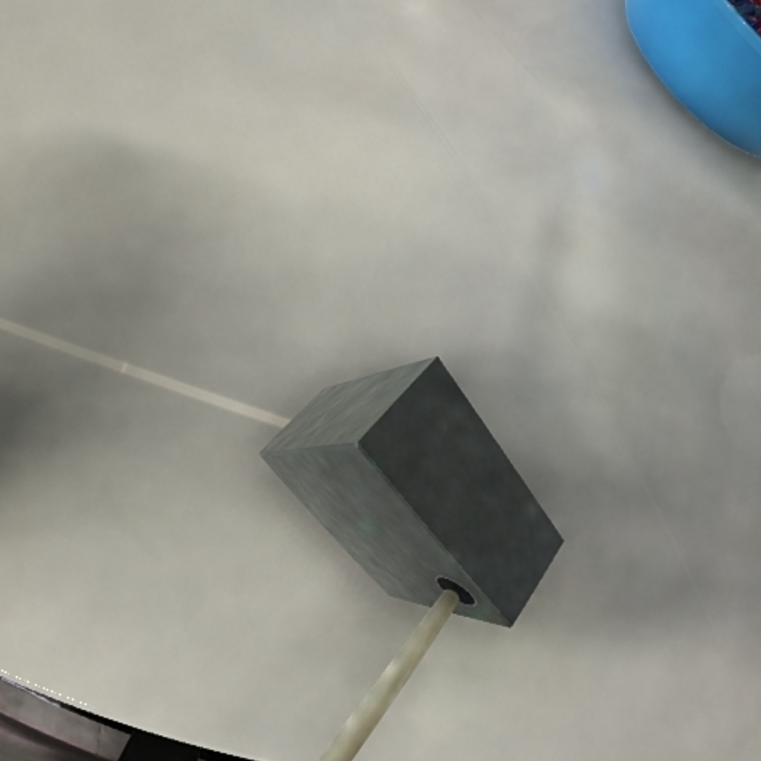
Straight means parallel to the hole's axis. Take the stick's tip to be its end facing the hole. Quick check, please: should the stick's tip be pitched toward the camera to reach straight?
Yes
